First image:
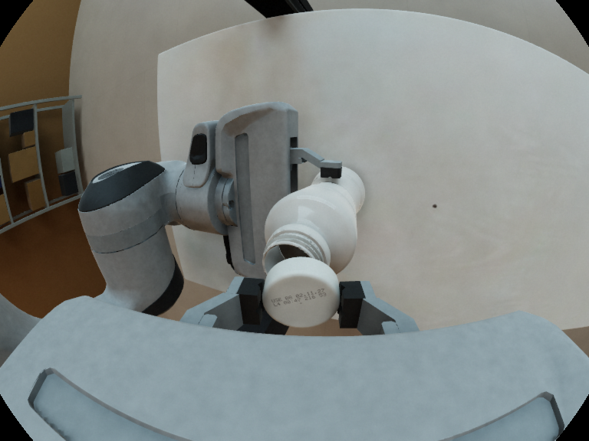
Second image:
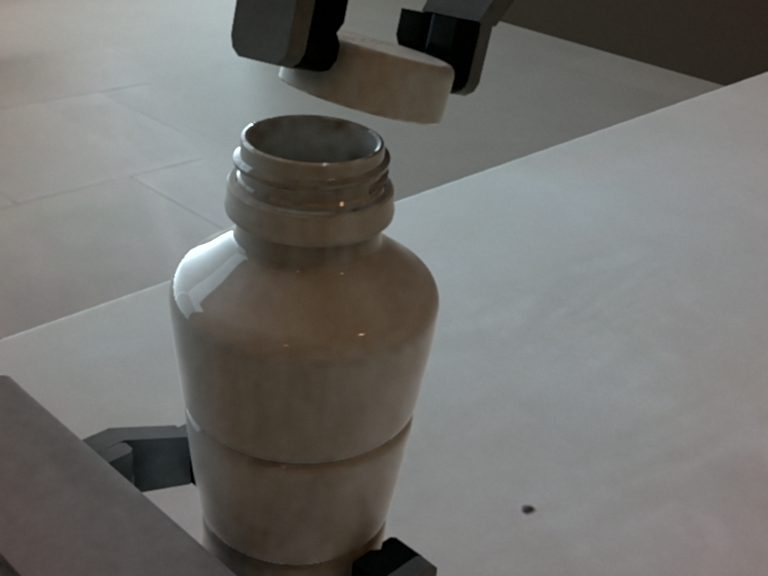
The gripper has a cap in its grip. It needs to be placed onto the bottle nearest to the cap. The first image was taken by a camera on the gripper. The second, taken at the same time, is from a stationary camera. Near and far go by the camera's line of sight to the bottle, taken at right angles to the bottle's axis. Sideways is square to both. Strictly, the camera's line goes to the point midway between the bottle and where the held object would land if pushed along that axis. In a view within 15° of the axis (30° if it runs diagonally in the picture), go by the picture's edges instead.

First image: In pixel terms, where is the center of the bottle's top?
x=288, y=268
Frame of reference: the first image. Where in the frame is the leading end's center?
x=301, y=287
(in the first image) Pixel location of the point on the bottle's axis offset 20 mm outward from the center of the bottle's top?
x=274, y=290
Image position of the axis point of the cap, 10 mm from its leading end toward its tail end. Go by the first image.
x=301, y=300
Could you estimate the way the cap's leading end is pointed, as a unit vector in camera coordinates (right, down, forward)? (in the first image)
[0.06, -0.39, 0.92]
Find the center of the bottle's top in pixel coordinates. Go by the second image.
x=313, y=137
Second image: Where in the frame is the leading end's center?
x=360, y=99
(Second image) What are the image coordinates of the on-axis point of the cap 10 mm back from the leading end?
x=372, y=56
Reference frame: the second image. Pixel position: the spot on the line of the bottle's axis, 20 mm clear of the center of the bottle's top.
x=317, y=51
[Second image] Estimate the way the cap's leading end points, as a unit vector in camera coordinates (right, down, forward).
[-0.27, 0.91, 0.30]
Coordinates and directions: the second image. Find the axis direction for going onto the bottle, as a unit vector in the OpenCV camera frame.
[-0.08, 0.87, 0.48]
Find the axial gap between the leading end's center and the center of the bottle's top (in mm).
8.4
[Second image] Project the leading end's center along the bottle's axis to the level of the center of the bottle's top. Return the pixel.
x=358, y=134
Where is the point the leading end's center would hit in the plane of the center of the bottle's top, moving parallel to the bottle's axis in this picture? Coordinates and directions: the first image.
x=306, y=278
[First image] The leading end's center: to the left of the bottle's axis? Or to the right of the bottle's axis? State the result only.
Right
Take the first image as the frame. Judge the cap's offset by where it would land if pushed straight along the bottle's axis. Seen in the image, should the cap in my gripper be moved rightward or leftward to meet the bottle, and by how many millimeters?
Leftward, 11.1 mm
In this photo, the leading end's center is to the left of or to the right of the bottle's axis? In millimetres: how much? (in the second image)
10.3 mm right
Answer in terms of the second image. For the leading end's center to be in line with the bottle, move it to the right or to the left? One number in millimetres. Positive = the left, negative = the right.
10.3
